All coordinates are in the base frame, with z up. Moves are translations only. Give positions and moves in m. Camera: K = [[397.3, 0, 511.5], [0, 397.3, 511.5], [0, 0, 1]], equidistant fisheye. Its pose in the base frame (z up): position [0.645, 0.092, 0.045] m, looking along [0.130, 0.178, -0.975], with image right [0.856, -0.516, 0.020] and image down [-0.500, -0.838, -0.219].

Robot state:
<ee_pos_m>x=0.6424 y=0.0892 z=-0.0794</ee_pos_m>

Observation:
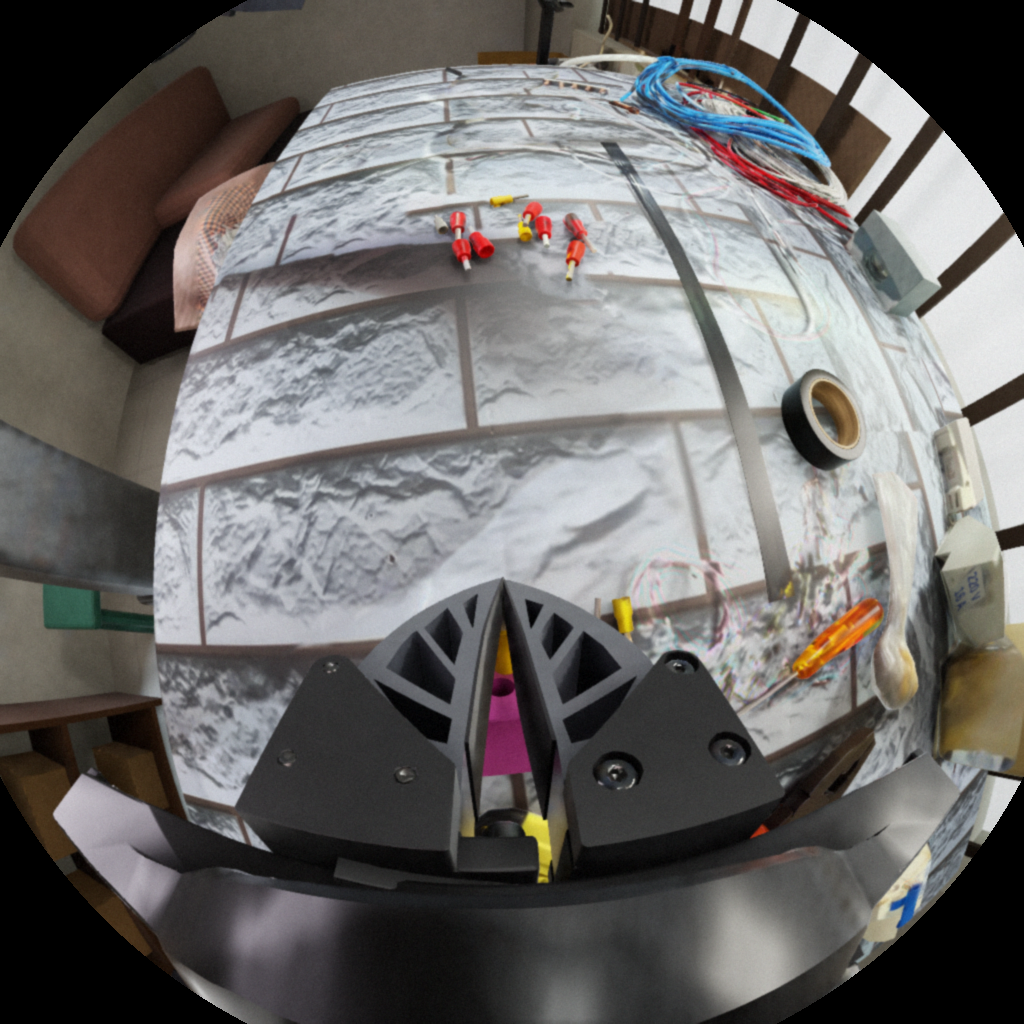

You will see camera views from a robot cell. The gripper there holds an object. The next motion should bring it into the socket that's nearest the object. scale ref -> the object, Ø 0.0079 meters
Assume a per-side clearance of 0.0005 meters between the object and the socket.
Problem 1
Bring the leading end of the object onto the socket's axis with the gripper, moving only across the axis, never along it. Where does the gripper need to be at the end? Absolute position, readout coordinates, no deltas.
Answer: x=0.6387 y=0.0863 z=-0.0716
